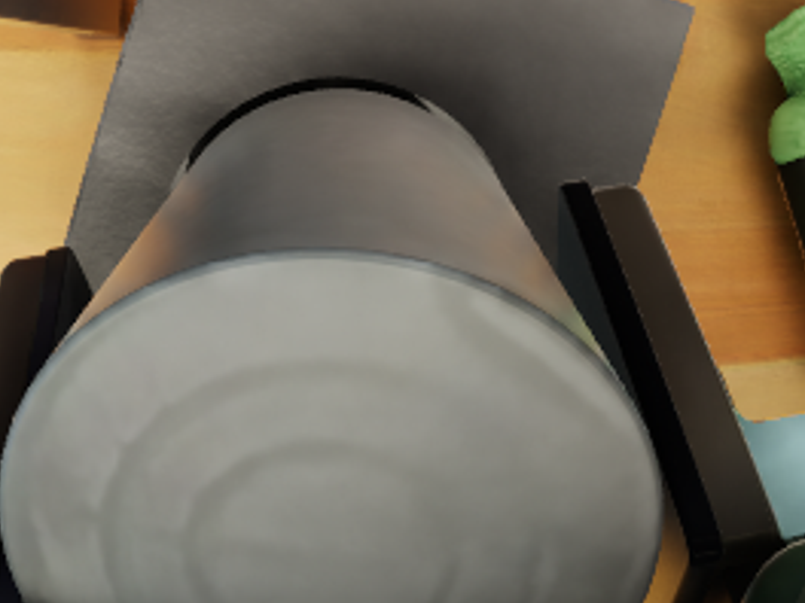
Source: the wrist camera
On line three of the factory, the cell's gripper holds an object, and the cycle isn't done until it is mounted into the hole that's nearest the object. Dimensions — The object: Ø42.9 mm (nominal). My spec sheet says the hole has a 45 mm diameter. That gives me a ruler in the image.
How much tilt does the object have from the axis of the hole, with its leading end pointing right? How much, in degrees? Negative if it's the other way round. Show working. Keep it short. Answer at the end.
Leading end at (341, 261)
50 mm back along its center line: (331, 476)
If it were straight, that would be at (390, 439)
The difference has a component of 66.7 px left
At about 13.84 px/mm, that's 66.7 / 13.84 = 4.8 mm
Its tail end leans asin(4.8 / 50) = 6° that way, so its leading end points right
Answer: +6
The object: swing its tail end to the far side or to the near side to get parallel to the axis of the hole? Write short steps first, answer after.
Leading end at (341, 261)
50 mm back along its center line: (331, 476)
If it were straight, that would be at (390, 439)
The difference has a component of 23.4 px to the far side
At about 11.96 px/mm, that's 23.4 / 11.96 = 2.0 mm
Its tail end leans asin(2.0 / 50) = 2° that way, so its leading end points to the near side
Answer: near side
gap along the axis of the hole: 3.5 mm
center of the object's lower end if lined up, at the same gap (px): (339, 262)
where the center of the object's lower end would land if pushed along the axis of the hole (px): (339, 254)
